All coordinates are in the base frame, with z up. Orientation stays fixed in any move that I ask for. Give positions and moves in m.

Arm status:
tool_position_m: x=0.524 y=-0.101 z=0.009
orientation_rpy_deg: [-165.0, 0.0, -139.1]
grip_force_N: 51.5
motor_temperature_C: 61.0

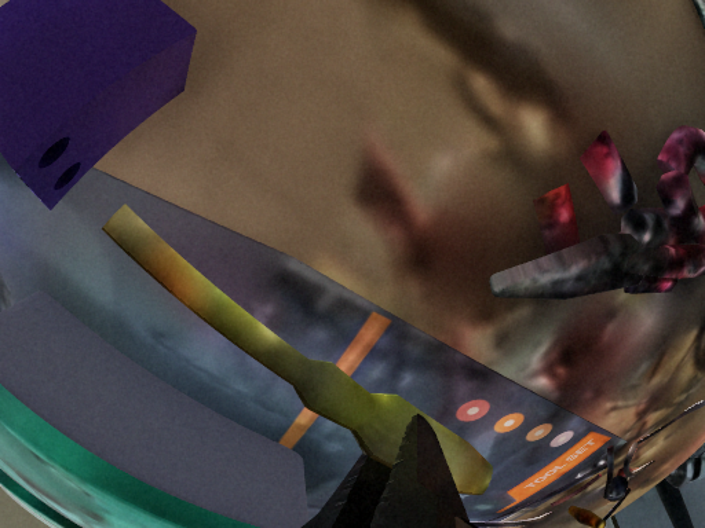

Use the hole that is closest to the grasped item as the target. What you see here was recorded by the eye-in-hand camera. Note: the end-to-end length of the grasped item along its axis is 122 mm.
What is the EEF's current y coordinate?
-0.101
